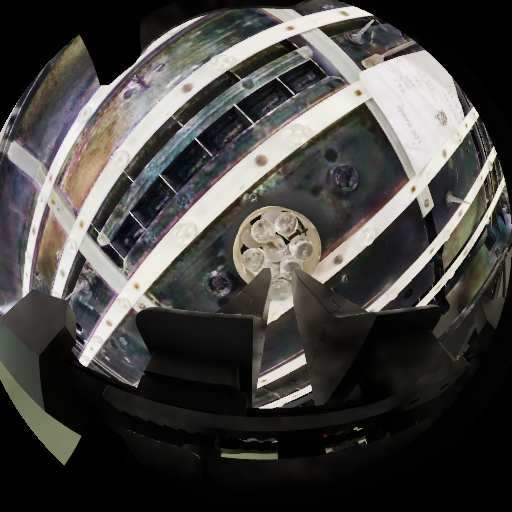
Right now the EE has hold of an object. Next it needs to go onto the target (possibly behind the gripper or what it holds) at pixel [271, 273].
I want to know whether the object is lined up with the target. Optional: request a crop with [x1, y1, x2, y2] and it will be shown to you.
[230, 220, 330, 320]
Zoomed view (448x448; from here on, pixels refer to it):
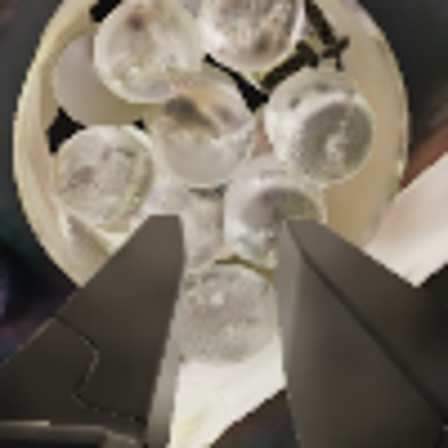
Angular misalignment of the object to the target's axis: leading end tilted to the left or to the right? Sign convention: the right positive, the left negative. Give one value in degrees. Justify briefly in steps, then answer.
Leading end at (222, 313)
10 mm back along its center line: (229, 357)
If it were straight, that would be at (234, 353)
The difference has a component of 6.8 px to the left
At about 8.0 px/mm, that's 6.8 / 8.0 = 0.8 mm
Its rear end leans asin(0.8 / 10) = 5° that way, so its leading end points to the right
=> 5
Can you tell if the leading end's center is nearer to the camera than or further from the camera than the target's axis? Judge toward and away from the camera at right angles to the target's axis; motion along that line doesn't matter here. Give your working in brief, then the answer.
Leading end at (222, 313), target at (184, 238)
Gap along the axis ≈ 17.5 mm
Pushed straight on, it lands at (203, 254)
Its miss has a component of 21.8 px further from the camera
Scale that way ≈ 5.84 px/mm
Offset = 21.8 / 5.84 = 3.7 mm
=> Further
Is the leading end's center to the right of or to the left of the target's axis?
Right
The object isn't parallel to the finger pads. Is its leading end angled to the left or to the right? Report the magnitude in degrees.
Hard to tell from this view: somewhere between 26° left and 6° right. I'd look again from closer, or from another side.
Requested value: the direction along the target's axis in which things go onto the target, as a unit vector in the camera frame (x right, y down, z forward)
[-0.05, -0.35, 0.93]
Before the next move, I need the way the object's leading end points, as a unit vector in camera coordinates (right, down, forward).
[0.02, -0.41, 0.91]
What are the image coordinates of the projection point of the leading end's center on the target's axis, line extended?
(200, 295)
